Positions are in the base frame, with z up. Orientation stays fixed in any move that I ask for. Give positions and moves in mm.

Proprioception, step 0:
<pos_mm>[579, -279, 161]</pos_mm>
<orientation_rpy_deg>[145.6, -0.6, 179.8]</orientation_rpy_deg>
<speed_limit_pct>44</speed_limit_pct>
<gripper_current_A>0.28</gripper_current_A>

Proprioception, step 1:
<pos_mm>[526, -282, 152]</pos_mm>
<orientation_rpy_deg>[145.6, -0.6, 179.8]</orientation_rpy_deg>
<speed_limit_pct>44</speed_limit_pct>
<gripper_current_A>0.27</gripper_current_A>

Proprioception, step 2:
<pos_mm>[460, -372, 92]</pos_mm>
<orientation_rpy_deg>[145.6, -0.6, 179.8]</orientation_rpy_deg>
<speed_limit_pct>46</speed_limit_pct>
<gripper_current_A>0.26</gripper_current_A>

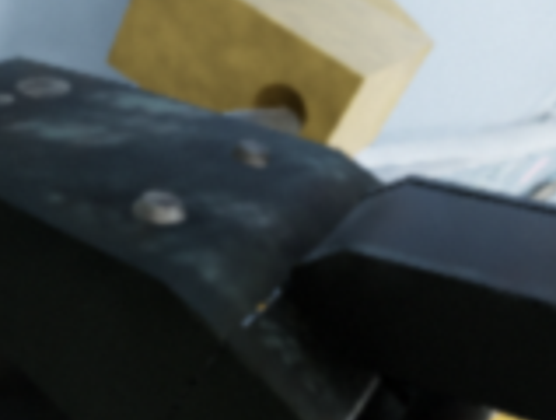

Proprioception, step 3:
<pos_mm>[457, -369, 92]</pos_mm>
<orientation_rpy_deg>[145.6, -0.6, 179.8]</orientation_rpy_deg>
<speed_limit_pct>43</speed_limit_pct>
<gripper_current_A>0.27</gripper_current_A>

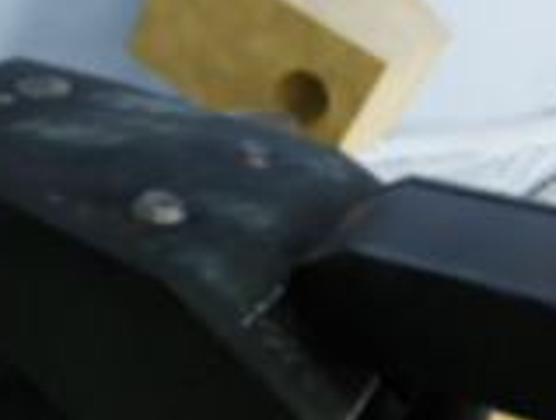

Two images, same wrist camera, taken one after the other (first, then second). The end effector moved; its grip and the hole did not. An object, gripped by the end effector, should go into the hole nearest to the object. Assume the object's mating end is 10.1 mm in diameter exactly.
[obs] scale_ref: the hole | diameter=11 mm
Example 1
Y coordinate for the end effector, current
-369 mm

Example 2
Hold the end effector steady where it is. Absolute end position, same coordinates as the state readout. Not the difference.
[457, -369, 92]

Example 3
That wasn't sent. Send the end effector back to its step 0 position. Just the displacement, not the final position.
[122, 90, 69]
